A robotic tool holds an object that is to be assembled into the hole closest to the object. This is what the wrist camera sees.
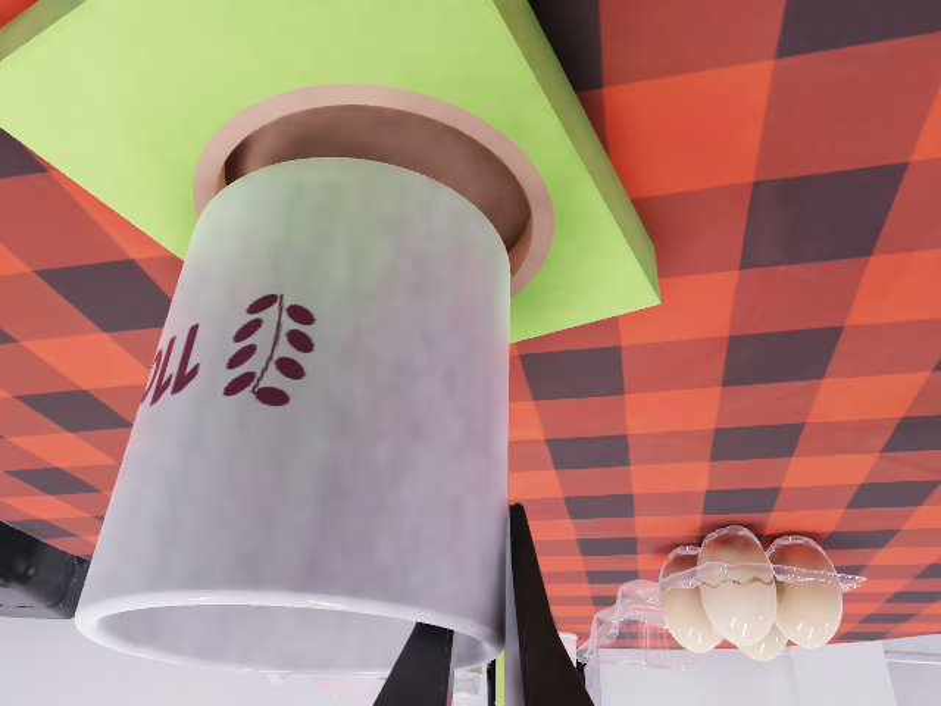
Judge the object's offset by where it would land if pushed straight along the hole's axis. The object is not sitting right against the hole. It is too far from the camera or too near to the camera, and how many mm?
Too far from the camera, by 4.2 mm.

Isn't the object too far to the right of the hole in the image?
No

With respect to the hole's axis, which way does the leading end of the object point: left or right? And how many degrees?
Left, 1°

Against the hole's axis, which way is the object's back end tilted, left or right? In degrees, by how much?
Right, 1°

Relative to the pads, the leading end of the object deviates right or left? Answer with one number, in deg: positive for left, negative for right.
0
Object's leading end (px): x=355, y=266
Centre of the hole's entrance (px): x=375, y=231
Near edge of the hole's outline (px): x=397, y=106
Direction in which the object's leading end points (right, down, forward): [0.02, -0.85, 0.53]
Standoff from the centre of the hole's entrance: 9.7 mm
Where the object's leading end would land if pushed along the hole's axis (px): x=360, y=239
